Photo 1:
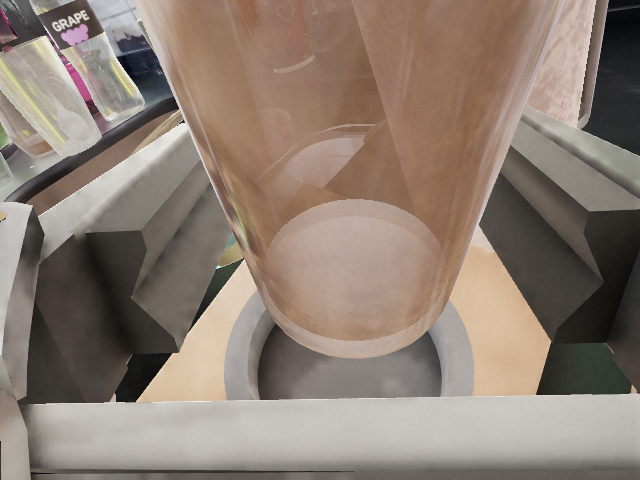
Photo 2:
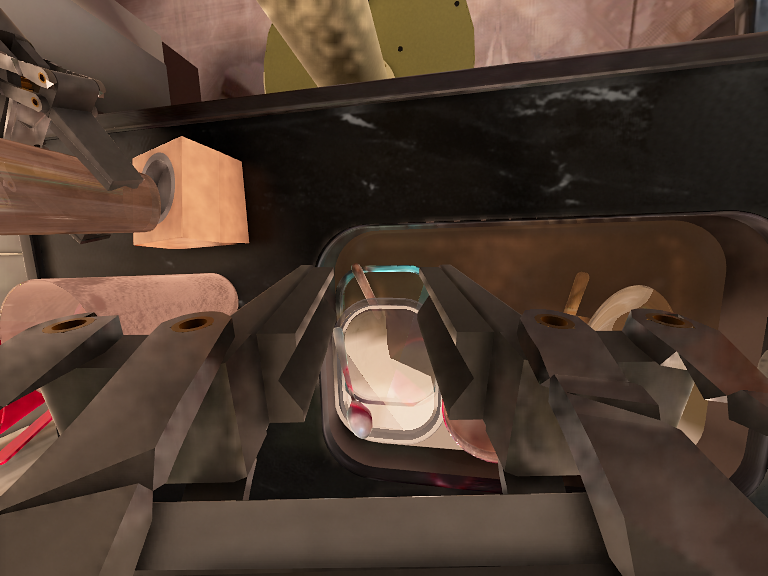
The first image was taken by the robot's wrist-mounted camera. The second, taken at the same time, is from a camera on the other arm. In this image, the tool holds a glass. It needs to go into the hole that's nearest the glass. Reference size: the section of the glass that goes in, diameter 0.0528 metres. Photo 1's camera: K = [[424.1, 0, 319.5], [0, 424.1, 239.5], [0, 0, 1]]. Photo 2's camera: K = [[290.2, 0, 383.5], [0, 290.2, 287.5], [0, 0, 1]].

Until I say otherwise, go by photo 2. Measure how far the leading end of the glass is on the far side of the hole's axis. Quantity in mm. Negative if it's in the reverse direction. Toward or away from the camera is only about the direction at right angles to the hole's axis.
-10.4
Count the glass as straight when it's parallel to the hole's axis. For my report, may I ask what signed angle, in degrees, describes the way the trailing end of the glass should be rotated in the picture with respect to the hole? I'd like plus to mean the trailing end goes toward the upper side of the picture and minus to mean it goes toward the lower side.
+6°
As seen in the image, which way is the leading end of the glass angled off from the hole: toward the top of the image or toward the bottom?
top
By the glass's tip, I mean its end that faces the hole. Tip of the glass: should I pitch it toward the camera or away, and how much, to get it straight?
Toward, 4°
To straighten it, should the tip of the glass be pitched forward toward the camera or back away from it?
The tip should be pitched forward toward the camera.
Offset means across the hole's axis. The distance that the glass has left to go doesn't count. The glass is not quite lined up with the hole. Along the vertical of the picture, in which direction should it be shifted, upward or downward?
Upward
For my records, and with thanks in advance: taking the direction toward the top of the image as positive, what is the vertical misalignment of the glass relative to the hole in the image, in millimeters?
-15.1 mm
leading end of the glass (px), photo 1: (353, 276)
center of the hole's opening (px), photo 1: (345, 352)
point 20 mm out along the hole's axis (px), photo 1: (341, 322)
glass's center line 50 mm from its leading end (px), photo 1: (350, 116)
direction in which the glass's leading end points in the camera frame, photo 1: [0.07, 0.67, 0.74]
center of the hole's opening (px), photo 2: (155, 188)
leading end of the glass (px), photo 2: (146, 203)
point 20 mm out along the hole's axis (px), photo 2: (129, 182)
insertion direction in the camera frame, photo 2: [0.47, -0.01, 0.88]
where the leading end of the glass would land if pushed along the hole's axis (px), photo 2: (159, 206)
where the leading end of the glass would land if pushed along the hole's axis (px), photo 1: (354, 293)
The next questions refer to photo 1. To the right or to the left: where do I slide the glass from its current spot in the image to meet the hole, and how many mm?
To the left, 4.2 mm
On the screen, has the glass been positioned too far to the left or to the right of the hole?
It has been positioned too far to the right.
